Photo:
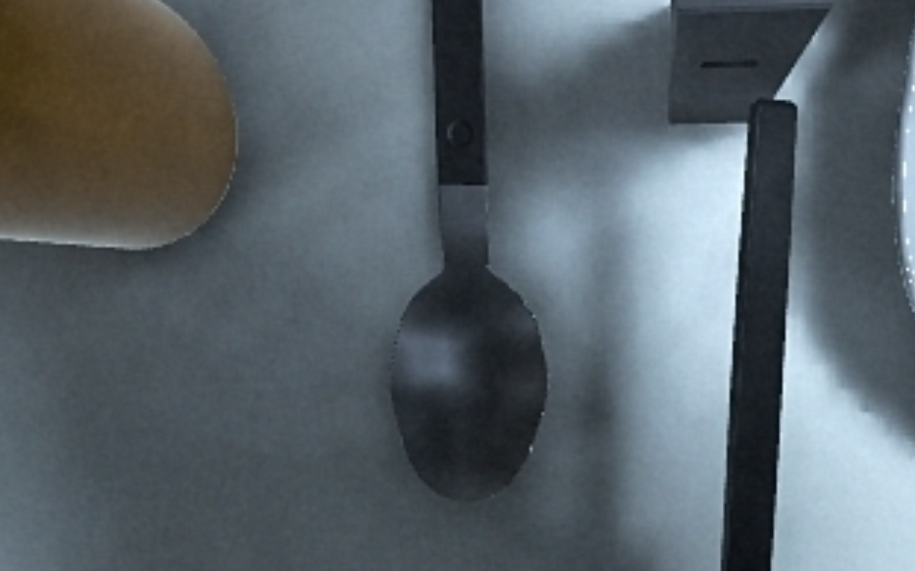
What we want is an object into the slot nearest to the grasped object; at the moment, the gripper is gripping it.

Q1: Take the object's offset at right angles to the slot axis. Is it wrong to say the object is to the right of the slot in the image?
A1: No
